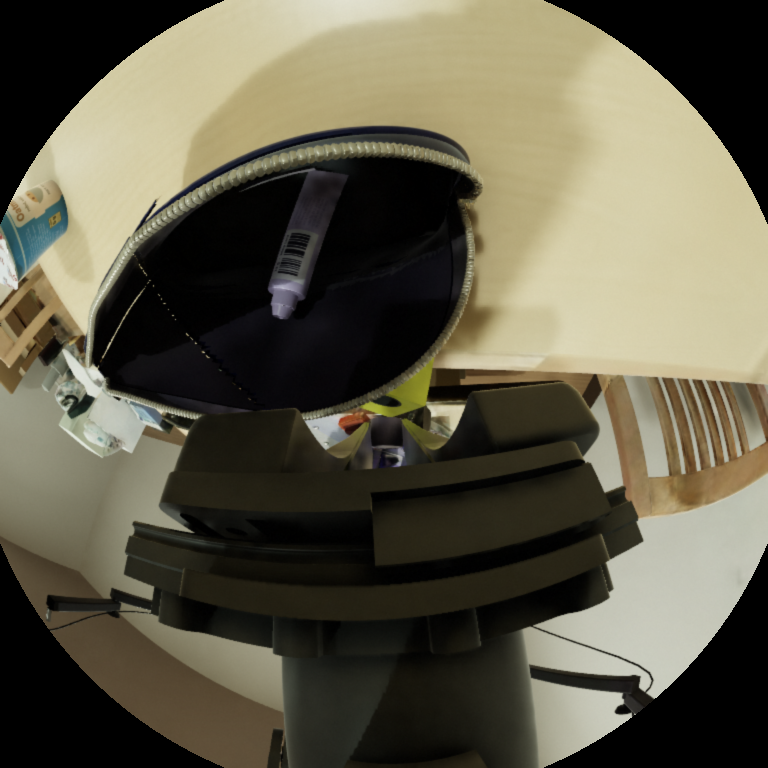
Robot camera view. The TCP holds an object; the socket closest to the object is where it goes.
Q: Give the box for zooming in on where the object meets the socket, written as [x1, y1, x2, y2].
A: [350, 370, 450, 470]
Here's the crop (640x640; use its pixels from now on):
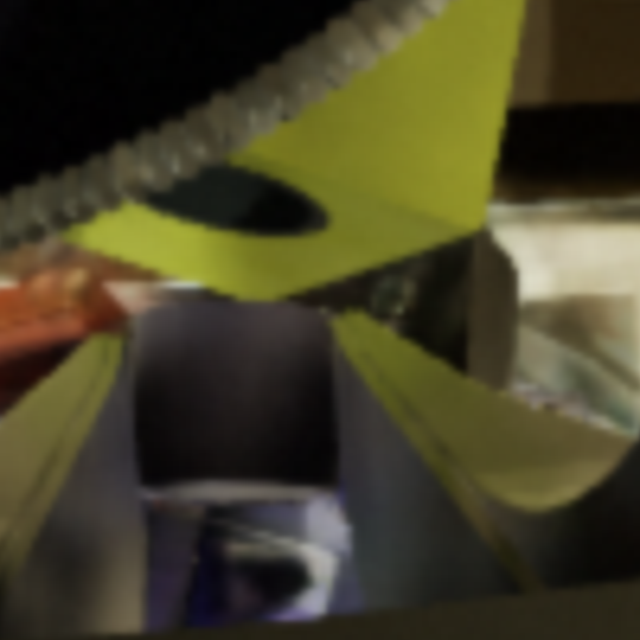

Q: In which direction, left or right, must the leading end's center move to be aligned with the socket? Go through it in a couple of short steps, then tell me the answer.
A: Leading end at [237, 321], socket at [210, 195]
Gap along the axis ≈ 11.7 mm
Pushed straight in, it lands at [266, 194]
Its miss has a component of 54.2 px right
Scale that way ≈ 11.26 px/mm
Offset = 54.2 / 11.26 = 4.8 mm
So: left

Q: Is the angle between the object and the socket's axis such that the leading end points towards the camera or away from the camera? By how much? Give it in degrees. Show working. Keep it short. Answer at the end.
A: If it were straight, the object would be seen about 77° from end-on
It's seen about 78° from end-on
Its tail end leans 78 - 77 = 1° away from the camera, so its leading end points towards the camera
So: towards, 1°

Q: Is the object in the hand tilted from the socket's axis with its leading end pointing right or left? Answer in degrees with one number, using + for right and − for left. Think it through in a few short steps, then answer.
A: Leading end at [237, 321]
10 mm back along its center line: [235, 436]
If it were straight, that would be at [211, 433]
The difference has a component of 24.4 px right
At about 11.81 px/mm, that's 24.4 / 11.81 = 2.1 mm
Its tail end leans asin(2.1 / 10) = 12° that way, so its leading end points left
So: -12

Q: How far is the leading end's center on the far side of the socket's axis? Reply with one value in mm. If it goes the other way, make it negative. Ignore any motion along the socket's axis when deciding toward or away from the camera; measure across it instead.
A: -4.4
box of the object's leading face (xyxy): [132, 298, 341, 342]
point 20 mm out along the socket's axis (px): [159, 409]
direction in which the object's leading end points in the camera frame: [0.02, -0.94, 0.33]
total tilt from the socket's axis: 12°
